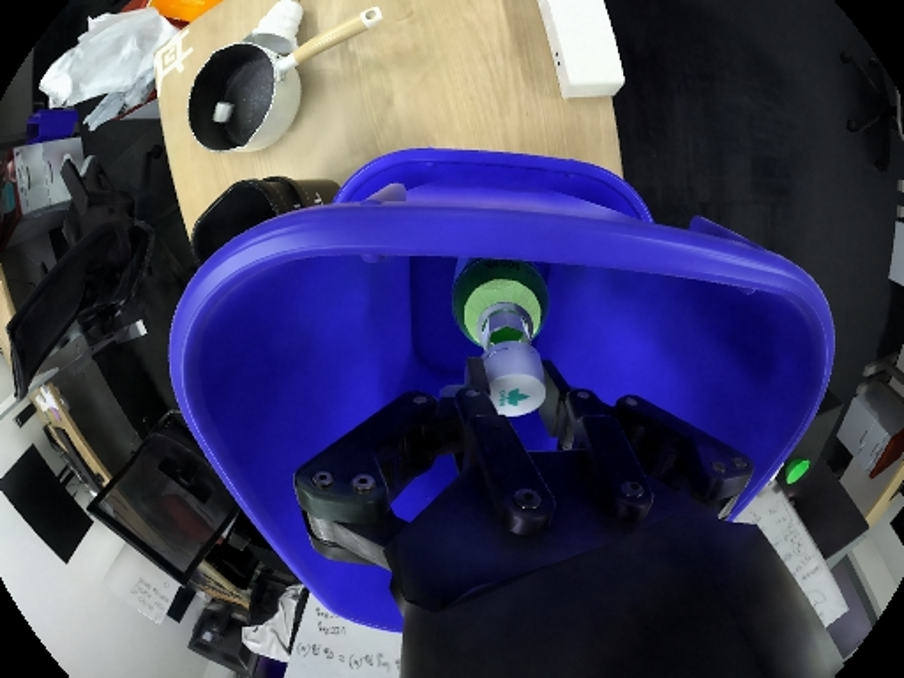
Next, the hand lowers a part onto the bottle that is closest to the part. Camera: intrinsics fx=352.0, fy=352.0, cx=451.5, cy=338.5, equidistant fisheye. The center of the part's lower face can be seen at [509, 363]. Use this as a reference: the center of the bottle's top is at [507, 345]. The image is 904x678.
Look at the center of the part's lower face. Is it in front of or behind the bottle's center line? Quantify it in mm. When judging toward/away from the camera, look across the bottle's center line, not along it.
Behind, 2.3 mm
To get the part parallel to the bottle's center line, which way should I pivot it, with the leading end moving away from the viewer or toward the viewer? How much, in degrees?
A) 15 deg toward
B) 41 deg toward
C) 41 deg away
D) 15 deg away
D
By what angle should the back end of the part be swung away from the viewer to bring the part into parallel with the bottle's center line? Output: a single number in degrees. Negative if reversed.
-15
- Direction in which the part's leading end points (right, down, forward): [0.02, -0.67, 0.74]
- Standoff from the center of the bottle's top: 13.6 mm
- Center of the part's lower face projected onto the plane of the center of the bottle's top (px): [507, 349]
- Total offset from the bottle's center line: 2.3 mm
